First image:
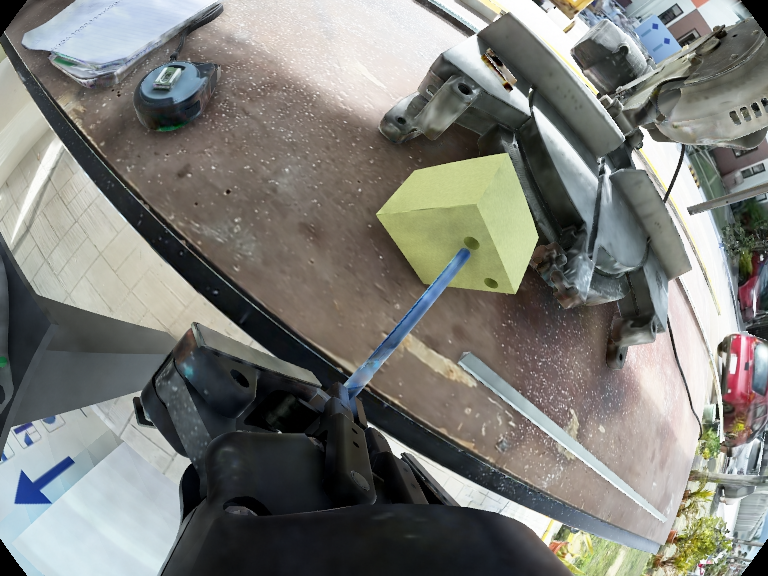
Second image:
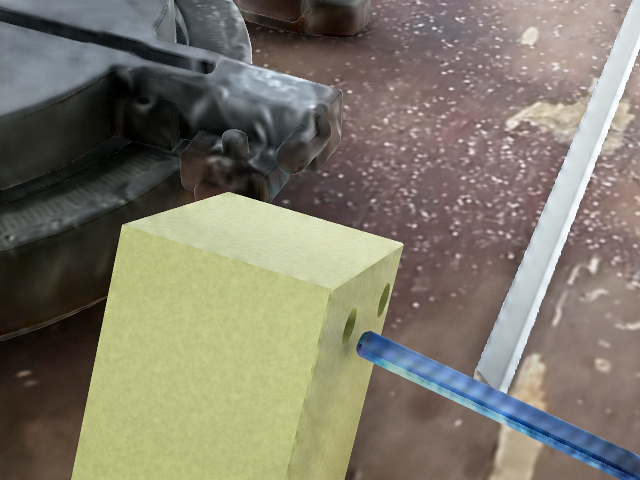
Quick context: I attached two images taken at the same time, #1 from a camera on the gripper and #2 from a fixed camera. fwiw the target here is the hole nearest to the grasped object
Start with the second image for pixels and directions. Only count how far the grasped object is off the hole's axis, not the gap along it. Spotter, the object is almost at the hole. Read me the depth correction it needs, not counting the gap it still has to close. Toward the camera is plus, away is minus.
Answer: +5.4 mm
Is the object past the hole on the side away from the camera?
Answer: Yes
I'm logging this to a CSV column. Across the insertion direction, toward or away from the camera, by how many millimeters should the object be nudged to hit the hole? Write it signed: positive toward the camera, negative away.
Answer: 5.4
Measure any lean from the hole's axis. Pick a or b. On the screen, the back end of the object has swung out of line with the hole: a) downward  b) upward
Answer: a
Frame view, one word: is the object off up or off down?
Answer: down
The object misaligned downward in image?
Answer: Yes
